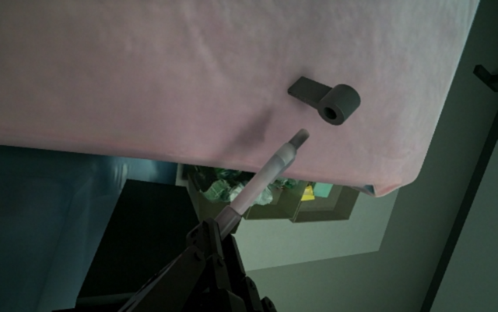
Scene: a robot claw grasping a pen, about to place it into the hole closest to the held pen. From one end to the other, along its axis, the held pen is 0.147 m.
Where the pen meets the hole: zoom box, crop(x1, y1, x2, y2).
crop(260, 70, 360, 170)
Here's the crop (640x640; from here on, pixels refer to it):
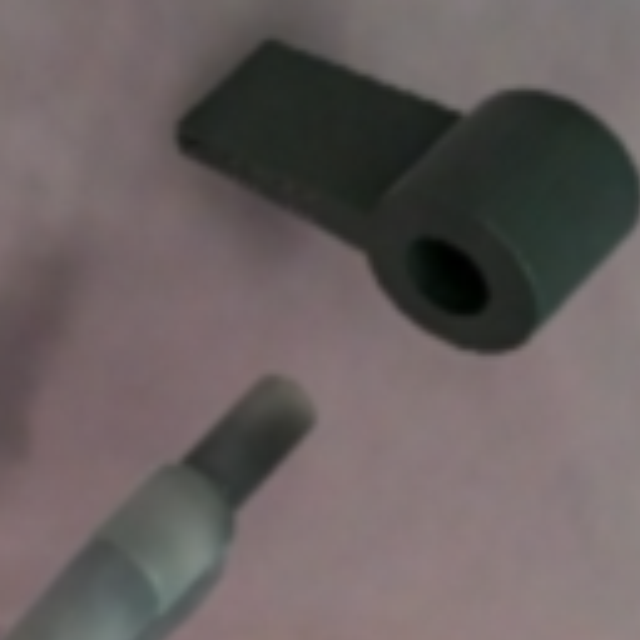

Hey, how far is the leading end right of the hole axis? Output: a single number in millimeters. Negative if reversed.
-3.9

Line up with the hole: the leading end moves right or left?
right

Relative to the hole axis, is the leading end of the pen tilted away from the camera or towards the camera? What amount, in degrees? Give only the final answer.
4 degrees away

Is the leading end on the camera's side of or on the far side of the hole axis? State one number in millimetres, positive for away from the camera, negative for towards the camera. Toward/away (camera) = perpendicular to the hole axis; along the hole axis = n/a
-3.5

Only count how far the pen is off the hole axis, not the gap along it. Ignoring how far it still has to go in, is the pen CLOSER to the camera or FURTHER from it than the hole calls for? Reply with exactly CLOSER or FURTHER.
CLOSER

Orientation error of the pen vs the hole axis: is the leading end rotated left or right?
left
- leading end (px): (289, 397)
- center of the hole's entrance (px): (445, 277)
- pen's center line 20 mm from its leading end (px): (203, 495)
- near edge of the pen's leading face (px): (303, 382)
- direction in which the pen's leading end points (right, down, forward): [0.67, -0.70, 0.24]
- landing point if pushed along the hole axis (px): (435, 249)
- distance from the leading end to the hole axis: 5.3 mm
